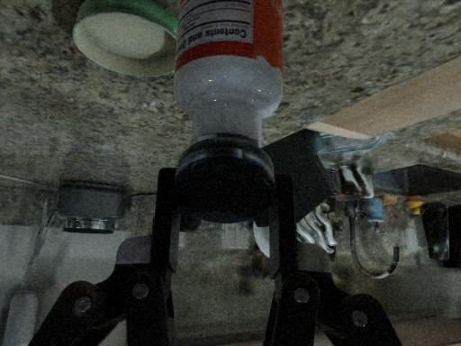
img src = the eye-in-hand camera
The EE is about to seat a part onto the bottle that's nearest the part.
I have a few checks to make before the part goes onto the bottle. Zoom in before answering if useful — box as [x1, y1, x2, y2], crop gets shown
[120, 70, 280, 230]
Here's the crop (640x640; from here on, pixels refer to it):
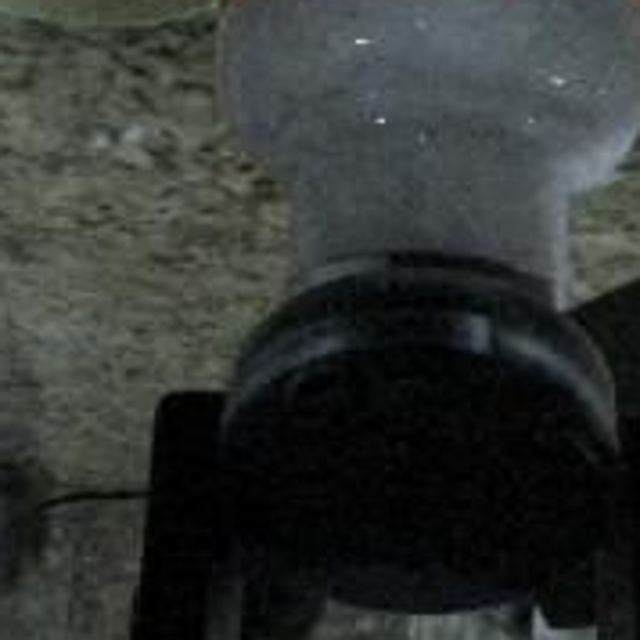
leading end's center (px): x=421, y=404
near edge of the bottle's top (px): x=426, y=249
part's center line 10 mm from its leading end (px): x=418, y=480
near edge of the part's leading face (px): x=427, y=264
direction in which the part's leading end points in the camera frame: [0.02, -0.77, 0.64]
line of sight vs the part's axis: 50°
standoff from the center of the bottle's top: 14 mm
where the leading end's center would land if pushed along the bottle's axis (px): x=426, y=280
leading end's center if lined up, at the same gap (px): x=420, y=418

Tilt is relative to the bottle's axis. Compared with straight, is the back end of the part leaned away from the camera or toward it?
Toward the camera

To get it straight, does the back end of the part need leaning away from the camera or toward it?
Away from the camera

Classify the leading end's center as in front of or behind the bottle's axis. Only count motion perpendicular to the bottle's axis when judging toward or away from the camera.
in front

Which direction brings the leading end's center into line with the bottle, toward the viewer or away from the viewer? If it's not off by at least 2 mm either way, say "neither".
away
